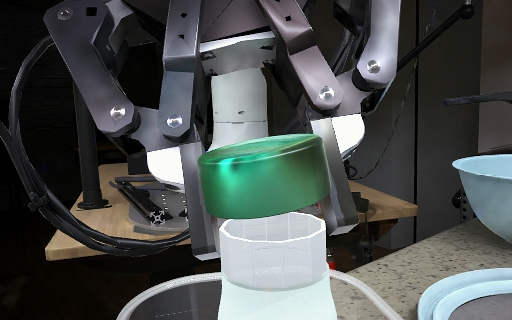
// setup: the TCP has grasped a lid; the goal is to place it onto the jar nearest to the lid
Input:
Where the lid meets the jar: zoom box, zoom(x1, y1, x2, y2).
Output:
zoom(170, 80, 400, 310)
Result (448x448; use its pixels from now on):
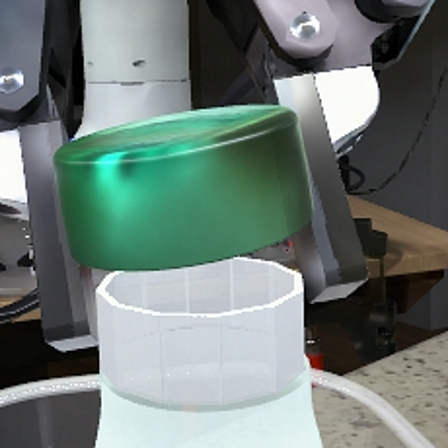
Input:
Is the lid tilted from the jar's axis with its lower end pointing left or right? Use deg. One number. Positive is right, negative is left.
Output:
+8
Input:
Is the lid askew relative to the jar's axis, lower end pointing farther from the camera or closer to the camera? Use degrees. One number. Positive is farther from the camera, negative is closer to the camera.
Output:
+2
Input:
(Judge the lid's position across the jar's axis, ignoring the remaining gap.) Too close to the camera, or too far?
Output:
Too close.
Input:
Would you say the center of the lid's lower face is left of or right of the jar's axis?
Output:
left
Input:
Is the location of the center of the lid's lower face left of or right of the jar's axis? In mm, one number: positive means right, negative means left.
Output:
-1.3
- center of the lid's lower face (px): (191, 229)
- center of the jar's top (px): (200, 282)
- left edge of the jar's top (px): (97, 285)
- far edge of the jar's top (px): (199, 255)
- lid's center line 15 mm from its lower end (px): (175, 142)
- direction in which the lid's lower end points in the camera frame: [0.17, 0.97, 0.16]
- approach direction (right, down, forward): [0.04, 0.99, 0.13]
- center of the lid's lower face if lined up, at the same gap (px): (198, 224)
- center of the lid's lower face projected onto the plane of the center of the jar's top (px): (193, 289)
